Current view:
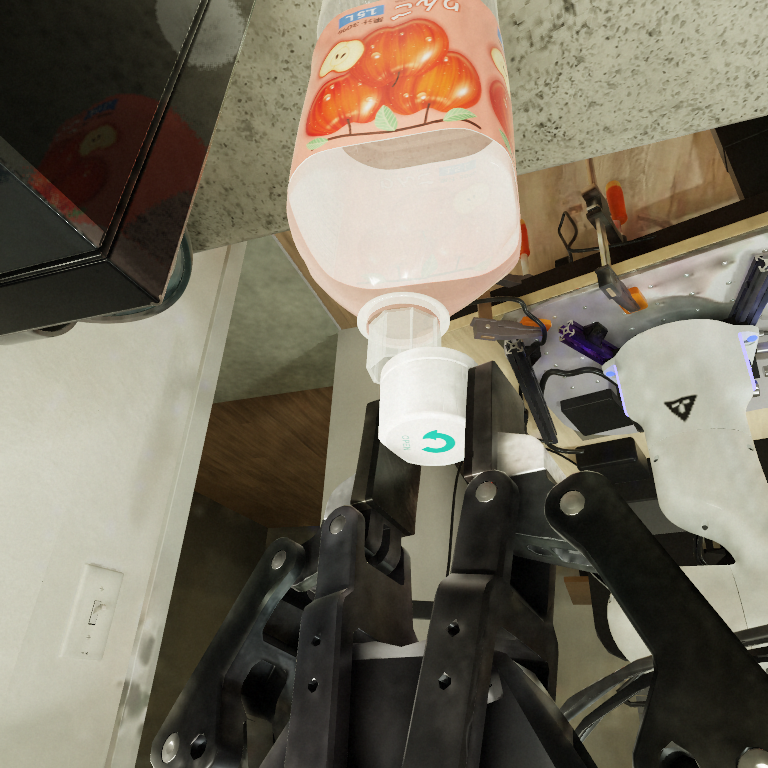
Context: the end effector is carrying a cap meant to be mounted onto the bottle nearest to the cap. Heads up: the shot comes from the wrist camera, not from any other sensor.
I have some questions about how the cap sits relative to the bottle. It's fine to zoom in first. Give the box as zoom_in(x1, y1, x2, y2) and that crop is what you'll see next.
zoom_in(330, 260, 570, 500)
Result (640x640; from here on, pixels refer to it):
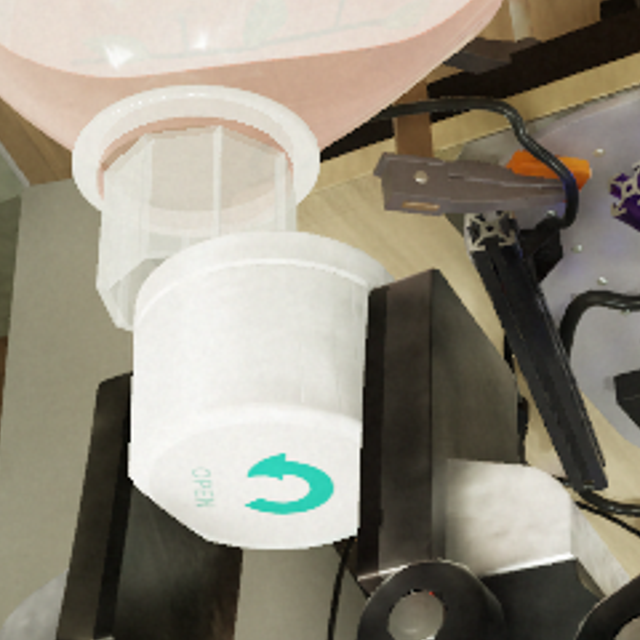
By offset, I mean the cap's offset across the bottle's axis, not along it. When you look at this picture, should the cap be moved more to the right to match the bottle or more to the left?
left
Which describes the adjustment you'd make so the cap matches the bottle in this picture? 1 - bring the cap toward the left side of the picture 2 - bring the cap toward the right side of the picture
1
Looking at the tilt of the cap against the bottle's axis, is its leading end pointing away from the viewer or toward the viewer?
Away
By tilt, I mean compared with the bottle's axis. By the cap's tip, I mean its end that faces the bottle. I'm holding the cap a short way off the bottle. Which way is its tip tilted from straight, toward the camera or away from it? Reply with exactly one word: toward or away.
away
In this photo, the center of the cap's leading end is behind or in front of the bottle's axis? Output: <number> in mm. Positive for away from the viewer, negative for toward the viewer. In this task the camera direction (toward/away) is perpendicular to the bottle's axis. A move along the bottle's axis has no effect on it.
-10.7
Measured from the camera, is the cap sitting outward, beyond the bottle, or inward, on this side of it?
Inward
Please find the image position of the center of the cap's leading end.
(268,314)
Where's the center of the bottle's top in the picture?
(198,299)
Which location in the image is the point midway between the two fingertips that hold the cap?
(303,371)
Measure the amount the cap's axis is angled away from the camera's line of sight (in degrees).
53°
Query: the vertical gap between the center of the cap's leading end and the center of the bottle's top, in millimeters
8.1 mm
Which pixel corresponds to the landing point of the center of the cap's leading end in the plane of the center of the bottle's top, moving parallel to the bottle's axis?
(268,254)
